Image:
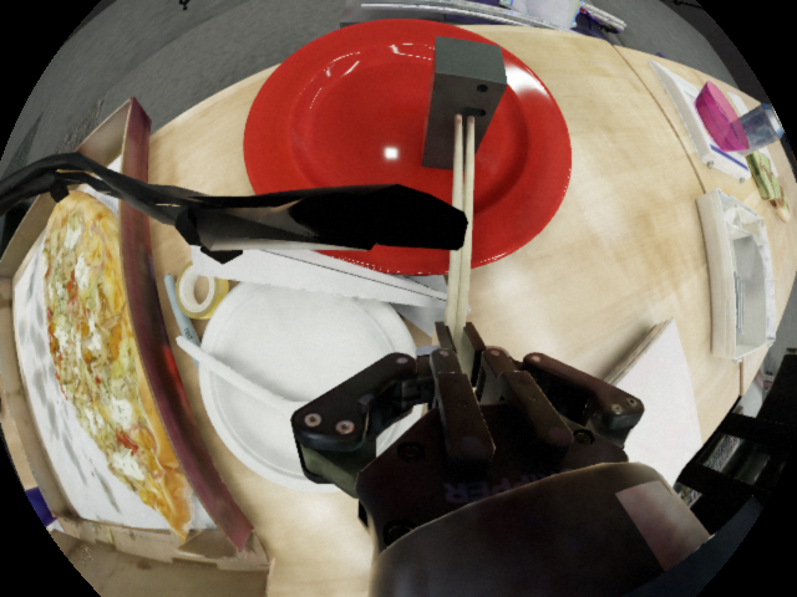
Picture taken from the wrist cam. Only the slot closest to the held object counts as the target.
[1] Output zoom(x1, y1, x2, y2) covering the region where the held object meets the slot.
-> zoom(370, 70, 500, 200)
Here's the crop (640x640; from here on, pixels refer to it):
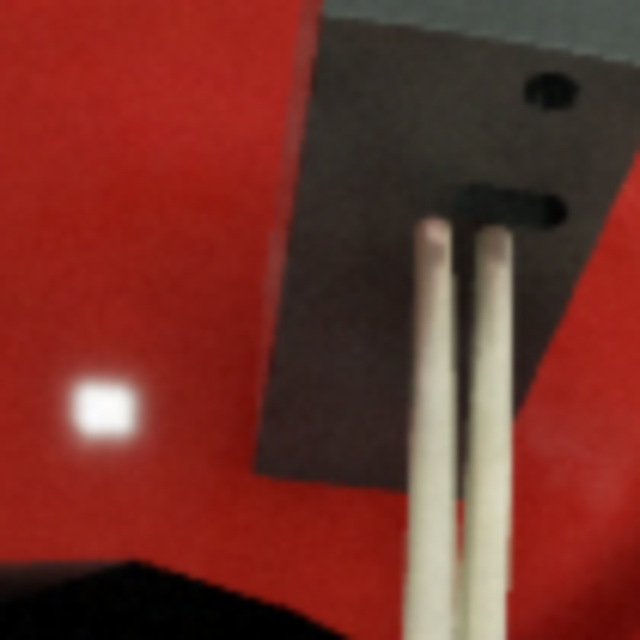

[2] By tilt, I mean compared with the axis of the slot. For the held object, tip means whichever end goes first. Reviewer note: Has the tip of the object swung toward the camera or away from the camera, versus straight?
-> The tip has swung 18.1° toward the camera.

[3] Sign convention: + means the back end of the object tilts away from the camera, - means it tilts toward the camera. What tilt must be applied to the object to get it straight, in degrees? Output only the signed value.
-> -18.1

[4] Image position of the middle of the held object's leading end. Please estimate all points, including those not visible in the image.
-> [463, 225]

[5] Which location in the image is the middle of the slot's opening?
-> [509, 206]

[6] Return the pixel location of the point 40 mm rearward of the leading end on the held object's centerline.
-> [457, 569]

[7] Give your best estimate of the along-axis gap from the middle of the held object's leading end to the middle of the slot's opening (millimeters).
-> 3 mm

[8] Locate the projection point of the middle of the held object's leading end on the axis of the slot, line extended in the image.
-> [511, 226]

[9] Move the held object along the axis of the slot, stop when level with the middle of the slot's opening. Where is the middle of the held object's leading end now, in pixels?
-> [462, 205]
